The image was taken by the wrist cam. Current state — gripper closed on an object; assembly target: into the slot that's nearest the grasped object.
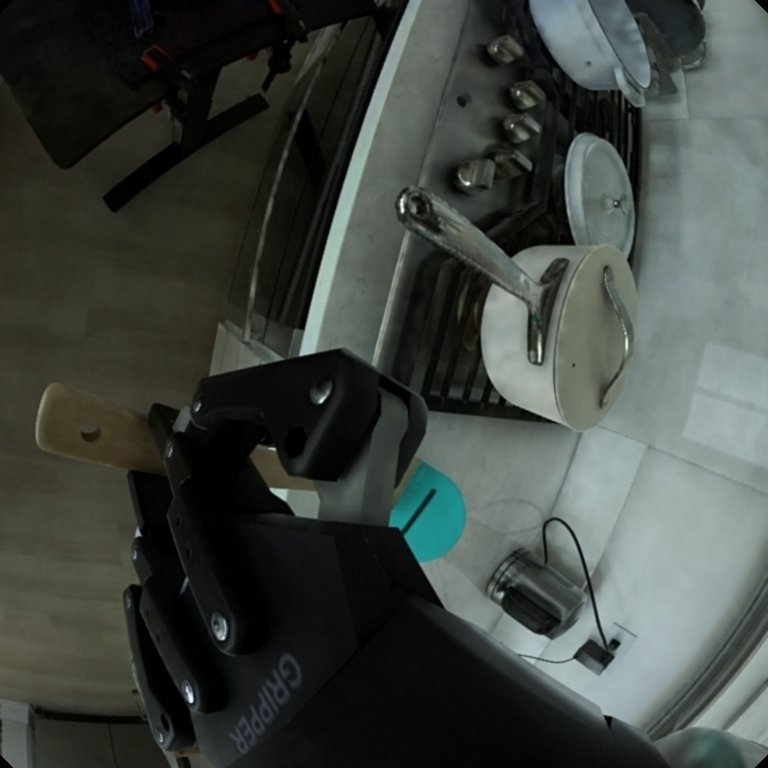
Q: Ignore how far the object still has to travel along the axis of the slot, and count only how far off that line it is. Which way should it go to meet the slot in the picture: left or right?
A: Right
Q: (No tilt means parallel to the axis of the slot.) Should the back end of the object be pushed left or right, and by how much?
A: Right, 15°
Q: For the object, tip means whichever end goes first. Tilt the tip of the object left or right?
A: Left
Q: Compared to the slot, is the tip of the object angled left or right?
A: Right.
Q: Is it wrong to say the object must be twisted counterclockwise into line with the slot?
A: Yes
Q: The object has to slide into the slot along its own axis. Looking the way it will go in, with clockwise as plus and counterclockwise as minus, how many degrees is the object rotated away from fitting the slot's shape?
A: -4°
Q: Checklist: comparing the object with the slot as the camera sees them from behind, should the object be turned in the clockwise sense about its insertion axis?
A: Yes
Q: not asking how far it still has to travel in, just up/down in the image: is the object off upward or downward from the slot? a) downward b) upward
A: b
